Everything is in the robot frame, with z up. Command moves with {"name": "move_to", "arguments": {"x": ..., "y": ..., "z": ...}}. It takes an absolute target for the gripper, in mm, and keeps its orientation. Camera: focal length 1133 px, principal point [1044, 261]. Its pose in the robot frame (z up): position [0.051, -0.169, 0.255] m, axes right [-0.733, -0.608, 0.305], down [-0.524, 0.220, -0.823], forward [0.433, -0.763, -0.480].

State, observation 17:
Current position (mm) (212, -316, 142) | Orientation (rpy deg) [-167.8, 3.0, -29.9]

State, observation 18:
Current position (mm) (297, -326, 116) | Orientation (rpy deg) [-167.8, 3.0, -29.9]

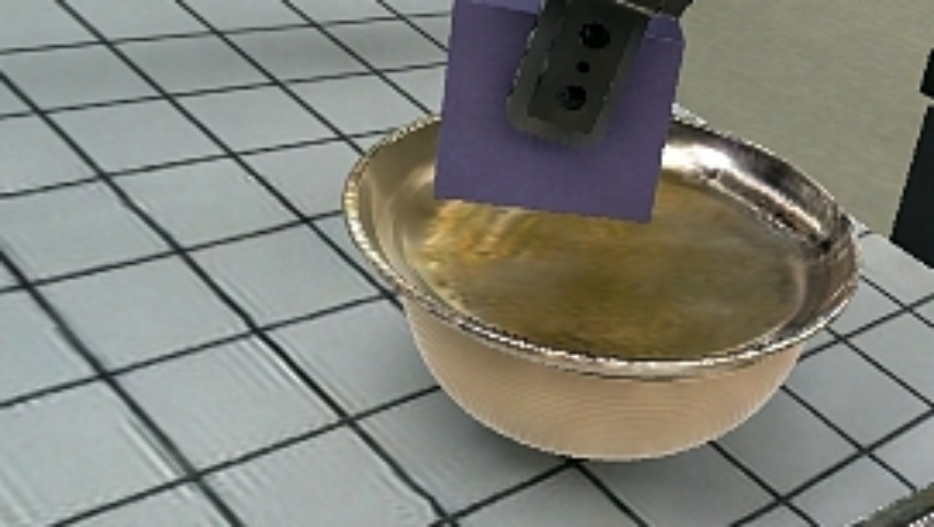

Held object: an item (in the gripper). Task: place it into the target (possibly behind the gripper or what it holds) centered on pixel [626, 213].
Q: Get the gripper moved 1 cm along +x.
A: {"name": "move_to", "arguments": {"x": 307, "y": -326, "z": 116}}
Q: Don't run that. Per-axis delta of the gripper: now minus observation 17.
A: (85, -10, -26)
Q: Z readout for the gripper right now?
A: 116 mm
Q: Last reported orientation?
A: [-167.8, 3.0, -29.9]
